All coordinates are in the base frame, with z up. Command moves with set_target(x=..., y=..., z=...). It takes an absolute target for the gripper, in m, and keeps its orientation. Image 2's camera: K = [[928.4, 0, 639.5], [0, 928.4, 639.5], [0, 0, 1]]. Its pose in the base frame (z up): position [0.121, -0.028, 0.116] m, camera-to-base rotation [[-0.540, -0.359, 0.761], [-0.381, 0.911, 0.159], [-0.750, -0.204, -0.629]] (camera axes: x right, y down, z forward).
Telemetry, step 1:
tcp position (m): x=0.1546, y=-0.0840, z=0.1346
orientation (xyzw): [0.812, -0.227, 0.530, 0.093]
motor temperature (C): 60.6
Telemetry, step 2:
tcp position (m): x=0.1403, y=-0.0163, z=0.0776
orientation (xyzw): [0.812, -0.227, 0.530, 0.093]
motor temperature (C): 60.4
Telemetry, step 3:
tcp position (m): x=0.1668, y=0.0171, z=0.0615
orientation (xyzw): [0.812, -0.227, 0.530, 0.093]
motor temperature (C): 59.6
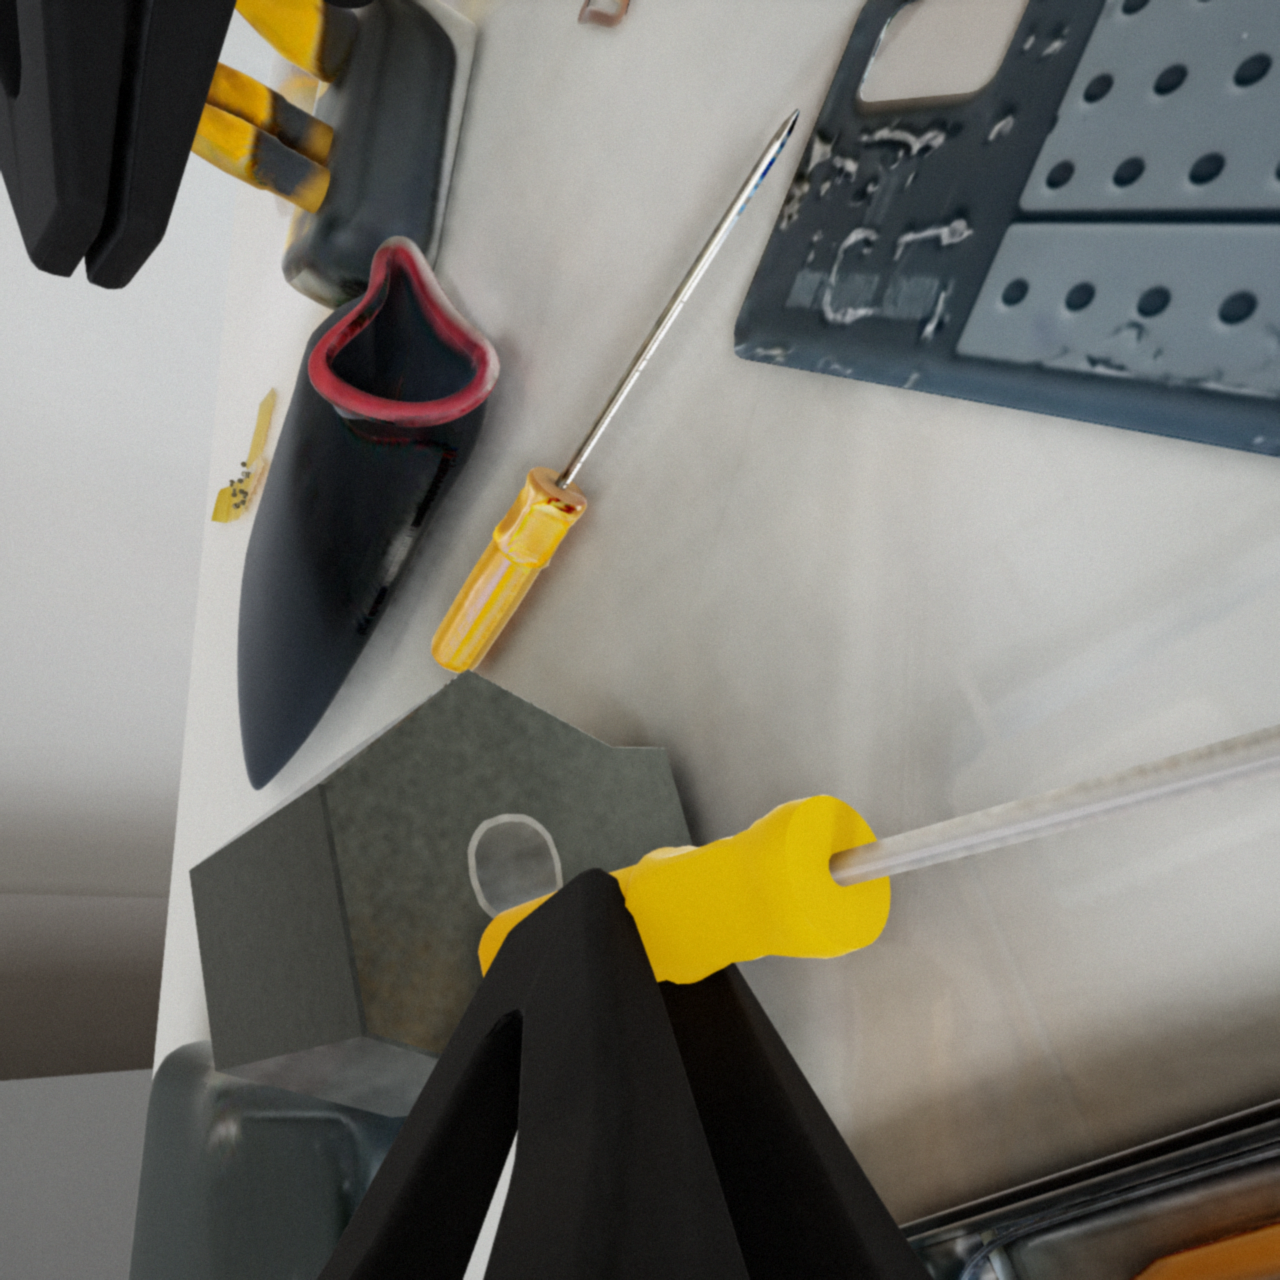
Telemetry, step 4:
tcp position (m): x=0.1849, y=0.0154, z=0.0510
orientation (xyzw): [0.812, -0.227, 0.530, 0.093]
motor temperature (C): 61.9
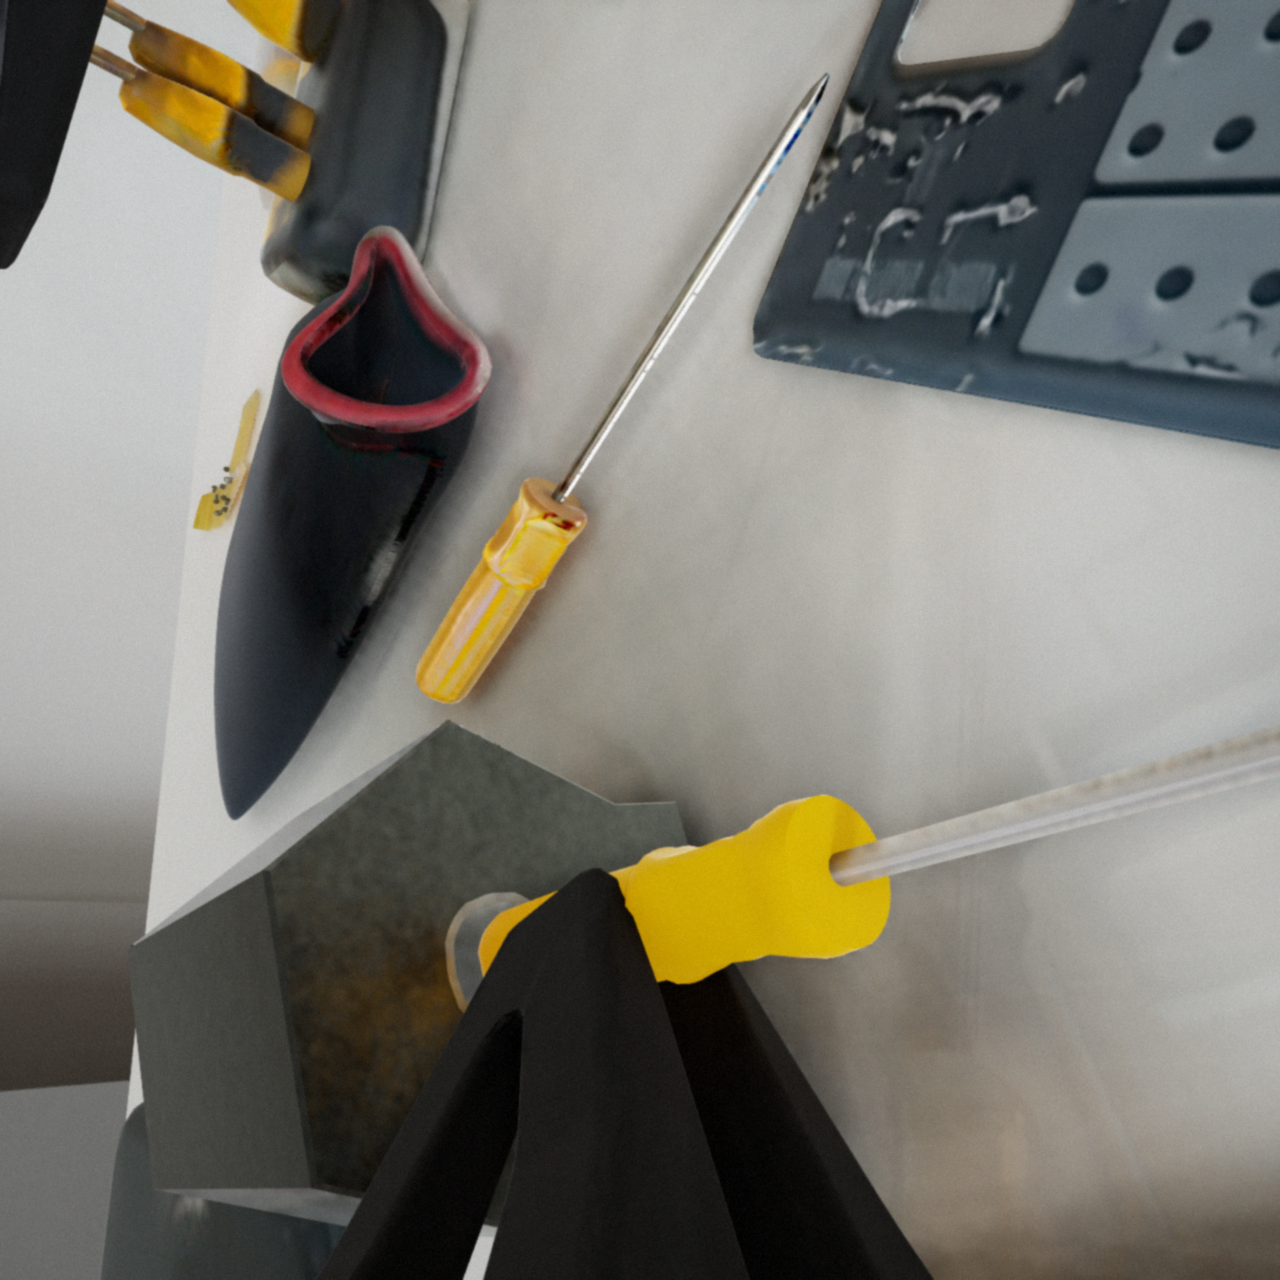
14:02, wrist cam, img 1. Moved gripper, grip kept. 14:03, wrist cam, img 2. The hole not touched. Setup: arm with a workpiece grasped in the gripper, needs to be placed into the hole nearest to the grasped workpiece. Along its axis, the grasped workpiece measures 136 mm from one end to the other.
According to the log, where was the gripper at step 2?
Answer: x=0.1403, y=-0.0163, z=0.0776
